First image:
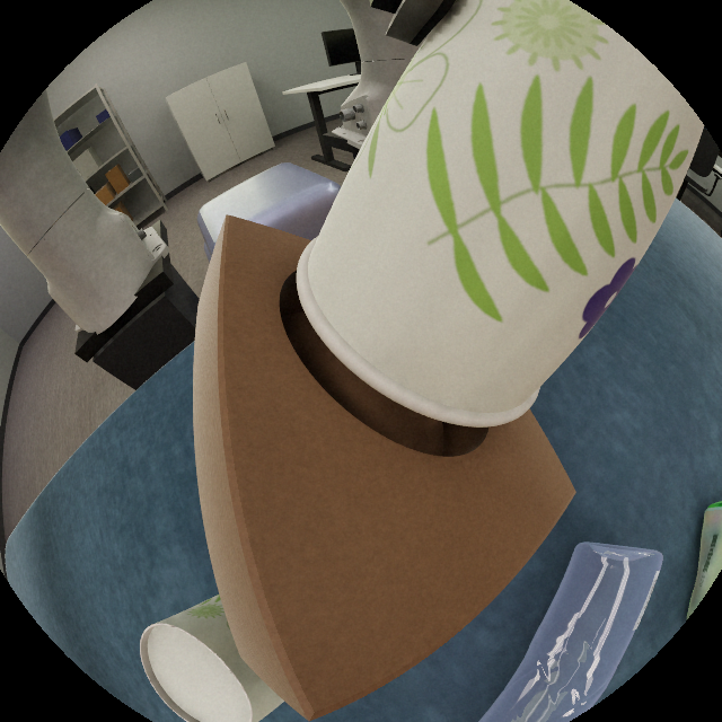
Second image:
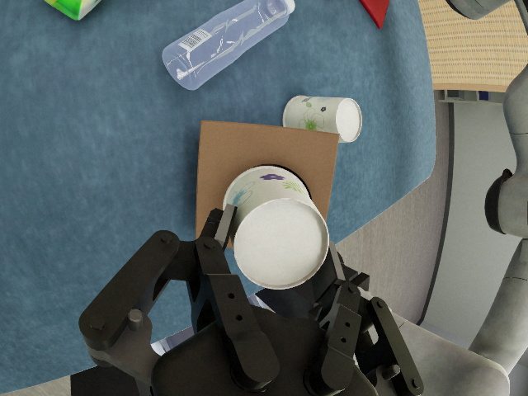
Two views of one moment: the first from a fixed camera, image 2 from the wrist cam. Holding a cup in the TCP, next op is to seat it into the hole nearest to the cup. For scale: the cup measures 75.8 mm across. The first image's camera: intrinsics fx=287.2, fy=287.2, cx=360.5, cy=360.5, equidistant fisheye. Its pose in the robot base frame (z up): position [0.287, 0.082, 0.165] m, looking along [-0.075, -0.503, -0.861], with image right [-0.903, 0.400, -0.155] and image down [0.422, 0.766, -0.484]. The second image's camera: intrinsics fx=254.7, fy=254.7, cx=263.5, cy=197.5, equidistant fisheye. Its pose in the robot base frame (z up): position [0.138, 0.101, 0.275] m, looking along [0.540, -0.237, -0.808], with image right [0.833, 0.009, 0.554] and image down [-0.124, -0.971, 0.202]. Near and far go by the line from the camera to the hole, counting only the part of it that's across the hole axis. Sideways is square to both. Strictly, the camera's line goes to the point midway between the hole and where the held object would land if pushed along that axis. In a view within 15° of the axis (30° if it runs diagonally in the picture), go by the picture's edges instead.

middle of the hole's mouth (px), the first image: (401, 342)
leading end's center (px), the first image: (434, 306)
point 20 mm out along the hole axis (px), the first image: (444, 292)
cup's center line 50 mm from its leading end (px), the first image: (535, 145)
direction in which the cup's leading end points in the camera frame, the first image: [-0.32, 0.59, 0.74]
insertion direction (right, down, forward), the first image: [-0.53, 0.64, 0.56]
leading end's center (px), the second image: (267, 209)
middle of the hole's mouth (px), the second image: (270, 204)
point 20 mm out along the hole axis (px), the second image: (266, 211)
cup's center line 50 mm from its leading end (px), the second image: (274, 226)
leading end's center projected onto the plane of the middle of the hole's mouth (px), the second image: (270, 204)
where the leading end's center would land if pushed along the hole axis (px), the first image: (402, 342)
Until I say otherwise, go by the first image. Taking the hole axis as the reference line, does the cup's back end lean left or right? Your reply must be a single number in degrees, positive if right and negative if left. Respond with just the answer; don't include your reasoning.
-6
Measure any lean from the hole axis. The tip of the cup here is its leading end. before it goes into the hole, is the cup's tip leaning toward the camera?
no
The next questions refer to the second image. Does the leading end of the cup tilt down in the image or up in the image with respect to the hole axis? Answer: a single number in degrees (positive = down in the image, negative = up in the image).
2
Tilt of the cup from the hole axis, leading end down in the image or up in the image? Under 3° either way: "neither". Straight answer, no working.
neither
